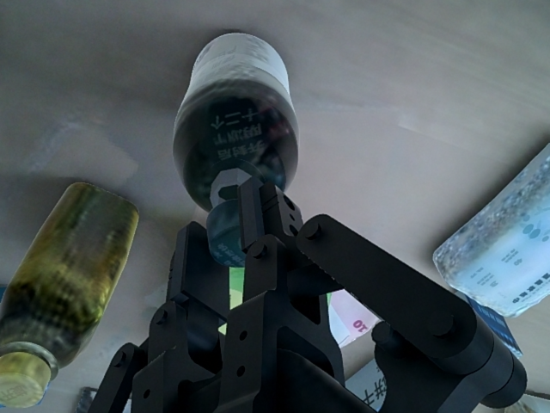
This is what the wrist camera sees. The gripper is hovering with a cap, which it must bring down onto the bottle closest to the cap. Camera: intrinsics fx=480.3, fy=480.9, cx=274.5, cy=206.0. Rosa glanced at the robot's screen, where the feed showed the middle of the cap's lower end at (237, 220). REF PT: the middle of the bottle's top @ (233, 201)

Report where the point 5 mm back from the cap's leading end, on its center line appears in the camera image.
(239, 229)

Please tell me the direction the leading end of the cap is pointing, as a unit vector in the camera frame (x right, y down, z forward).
[-0.17, -0.65, 0.74]

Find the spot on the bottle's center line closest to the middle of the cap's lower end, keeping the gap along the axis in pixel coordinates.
(231, 226)

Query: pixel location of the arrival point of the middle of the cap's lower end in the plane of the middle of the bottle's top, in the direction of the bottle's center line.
(238, 195)

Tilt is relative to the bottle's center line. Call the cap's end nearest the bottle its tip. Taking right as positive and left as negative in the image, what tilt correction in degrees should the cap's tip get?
8°

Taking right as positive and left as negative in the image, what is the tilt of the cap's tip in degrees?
-8°

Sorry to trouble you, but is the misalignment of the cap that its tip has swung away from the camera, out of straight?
No

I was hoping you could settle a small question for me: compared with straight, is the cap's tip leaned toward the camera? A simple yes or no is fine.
Yes

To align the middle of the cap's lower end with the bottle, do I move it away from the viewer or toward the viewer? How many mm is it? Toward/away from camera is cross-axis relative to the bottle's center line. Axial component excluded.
3 mm away

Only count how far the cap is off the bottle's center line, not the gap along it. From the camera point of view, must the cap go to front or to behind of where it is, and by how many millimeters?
To behind, 3 mm
